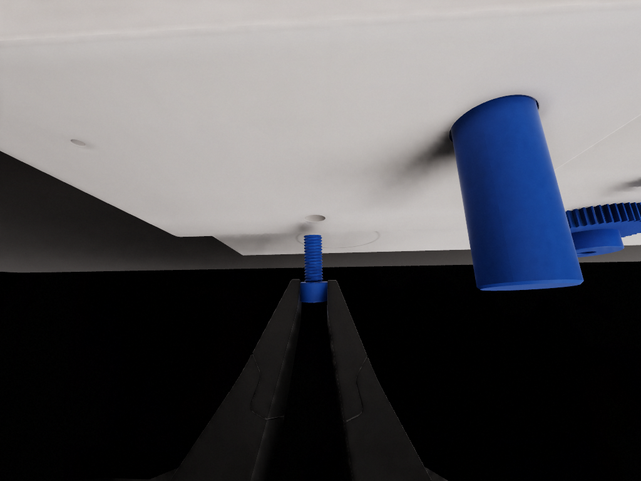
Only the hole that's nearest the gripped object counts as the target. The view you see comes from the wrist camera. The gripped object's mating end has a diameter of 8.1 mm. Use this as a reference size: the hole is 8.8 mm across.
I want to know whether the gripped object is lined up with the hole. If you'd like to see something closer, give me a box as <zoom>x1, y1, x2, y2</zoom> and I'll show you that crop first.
<zoom>230, 190, 360, 320</zoom>
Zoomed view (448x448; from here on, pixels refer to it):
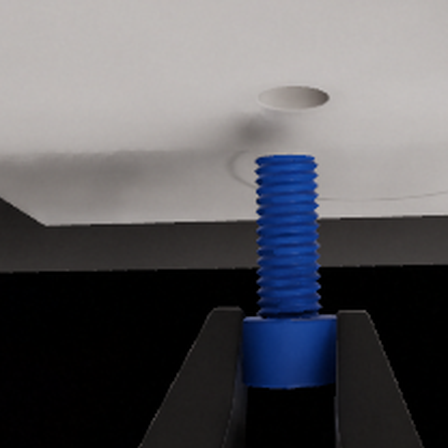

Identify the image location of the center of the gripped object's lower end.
(286, 158)

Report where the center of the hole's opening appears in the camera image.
(293, 99)

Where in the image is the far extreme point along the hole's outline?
(293, 111)

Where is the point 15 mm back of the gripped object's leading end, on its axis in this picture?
(288, 275)

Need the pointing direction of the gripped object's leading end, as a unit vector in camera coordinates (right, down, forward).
[-0.02, -0.99, 0.10]

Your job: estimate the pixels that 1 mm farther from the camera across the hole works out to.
2.6

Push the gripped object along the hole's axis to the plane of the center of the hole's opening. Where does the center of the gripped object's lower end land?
(285, 107)

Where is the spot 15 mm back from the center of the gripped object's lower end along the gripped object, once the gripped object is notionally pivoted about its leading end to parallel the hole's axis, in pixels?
(287, 274)

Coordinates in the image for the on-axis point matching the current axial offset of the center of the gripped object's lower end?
(293, 152)

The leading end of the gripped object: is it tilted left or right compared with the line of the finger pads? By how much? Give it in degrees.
1.9° left

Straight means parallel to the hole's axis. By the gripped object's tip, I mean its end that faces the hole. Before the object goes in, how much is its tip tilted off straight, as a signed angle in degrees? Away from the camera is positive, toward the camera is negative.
-9.4°

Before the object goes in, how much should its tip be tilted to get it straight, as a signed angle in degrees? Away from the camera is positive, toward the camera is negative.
+9.4°

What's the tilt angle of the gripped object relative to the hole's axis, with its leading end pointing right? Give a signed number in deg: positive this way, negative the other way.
-0.5

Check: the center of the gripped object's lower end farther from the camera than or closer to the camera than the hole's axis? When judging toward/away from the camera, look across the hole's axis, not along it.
Farther

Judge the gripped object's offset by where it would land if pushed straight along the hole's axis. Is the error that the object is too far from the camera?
Yes
